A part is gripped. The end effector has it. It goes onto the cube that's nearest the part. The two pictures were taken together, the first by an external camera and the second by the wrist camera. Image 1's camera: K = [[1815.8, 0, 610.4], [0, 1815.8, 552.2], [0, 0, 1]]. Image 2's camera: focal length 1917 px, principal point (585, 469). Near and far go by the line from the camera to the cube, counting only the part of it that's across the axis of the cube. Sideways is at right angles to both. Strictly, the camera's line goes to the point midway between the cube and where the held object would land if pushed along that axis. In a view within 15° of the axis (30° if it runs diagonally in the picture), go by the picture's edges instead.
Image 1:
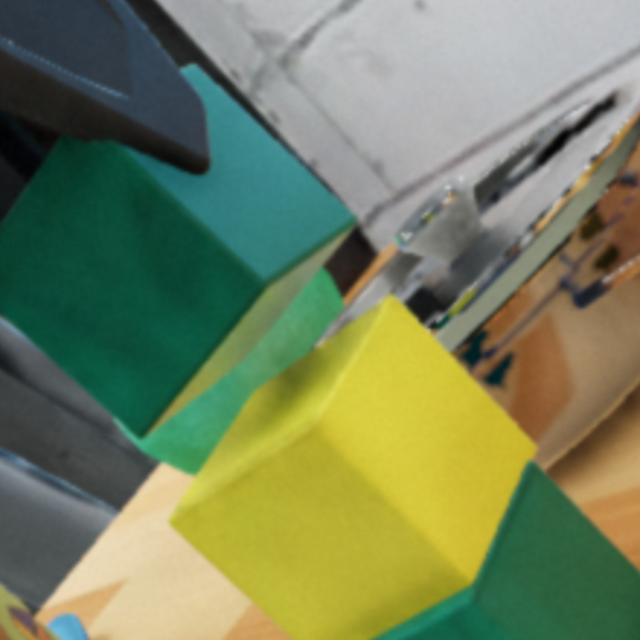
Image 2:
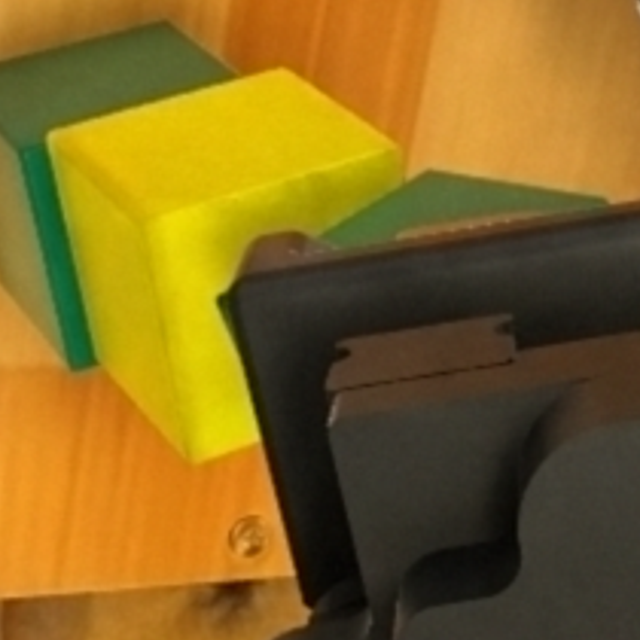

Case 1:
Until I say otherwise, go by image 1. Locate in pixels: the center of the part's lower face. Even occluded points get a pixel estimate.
(253, 328)

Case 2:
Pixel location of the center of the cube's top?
(278, 404)

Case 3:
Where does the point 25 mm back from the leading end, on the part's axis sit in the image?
(104, 190)

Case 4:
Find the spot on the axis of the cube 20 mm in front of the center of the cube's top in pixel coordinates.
(162, 292)

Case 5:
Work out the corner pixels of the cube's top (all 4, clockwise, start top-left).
(251, 389), (392, 288), (310, 423), (162, 524)

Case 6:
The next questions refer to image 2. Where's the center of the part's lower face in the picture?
(370, 350)

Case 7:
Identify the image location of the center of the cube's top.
(296, 308)

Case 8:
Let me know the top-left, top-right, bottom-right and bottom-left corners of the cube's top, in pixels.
(140, 222), (403, 144), (431, 383), (190, 469)

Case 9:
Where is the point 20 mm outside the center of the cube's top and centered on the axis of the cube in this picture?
(380, 385)

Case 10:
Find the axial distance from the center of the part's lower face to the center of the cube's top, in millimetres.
8.8 mm

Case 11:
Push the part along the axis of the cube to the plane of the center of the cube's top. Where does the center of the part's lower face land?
(334, 317)

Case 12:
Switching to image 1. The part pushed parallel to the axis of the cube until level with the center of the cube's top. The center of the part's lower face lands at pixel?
(302, 377)

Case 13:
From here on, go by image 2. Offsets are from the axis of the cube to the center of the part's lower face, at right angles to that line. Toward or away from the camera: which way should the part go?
Toward the camera

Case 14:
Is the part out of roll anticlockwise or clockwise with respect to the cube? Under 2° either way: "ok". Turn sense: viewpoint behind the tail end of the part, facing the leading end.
anticlockwise

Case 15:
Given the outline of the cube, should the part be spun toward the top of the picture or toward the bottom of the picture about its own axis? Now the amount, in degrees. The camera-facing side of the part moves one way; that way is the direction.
up, 9°

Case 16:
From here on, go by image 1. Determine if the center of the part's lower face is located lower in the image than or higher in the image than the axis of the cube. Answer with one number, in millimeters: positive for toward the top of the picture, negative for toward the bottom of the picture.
4.6

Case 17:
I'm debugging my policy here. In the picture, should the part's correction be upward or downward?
Downward
